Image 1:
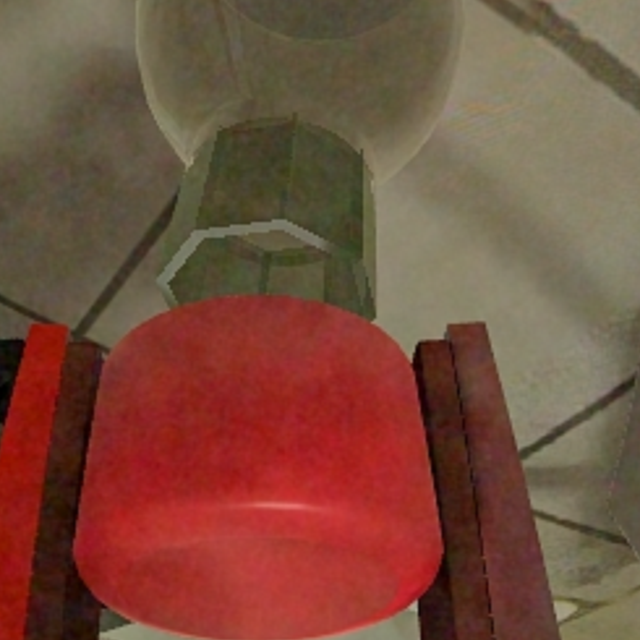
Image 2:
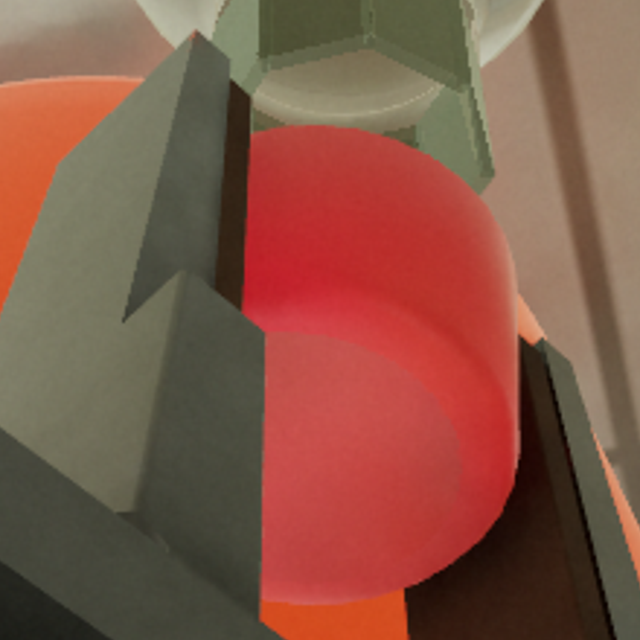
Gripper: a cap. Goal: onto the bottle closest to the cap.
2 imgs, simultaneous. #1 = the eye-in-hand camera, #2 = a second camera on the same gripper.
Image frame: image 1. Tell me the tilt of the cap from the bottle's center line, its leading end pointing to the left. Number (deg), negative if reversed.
+6

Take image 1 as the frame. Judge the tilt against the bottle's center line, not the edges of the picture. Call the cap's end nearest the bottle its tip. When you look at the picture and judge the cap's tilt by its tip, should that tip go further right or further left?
The tip should go further right.

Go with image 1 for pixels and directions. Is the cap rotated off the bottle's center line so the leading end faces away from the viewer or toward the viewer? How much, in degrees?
2 degrees away

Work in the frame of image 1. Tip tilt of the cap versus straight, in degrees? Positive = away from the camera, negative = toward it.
+2°

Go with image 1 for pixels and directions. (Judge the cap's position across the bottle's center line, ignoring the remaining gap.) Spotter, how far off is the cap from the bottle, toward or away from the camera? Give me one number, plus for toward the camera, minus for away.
+2.9 mm

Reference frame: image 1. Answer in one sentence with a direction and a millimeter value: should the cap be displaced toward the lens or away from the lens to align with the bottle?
It should be displaced 2.9 mm away from the lens.
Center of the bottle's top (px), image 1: [266, 300]
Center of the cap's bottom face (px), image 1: [257, 387]
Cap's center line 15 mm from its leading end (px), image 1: [257, 516]
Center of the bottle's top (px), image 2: [350, 160]
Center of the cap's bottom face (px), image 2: [325, 278]
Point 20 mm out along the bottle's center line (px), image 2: [355, 302]
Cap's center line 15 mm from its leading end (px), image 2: [308, 393]
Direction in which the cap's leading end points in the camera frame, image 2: [0.05, -0.53, 0.85]
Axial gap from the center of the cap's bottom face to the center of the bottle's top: 14.6 mm
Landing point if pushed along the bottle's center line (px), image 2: [324, 176]
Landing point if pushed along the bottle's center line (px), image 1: [270, 283]
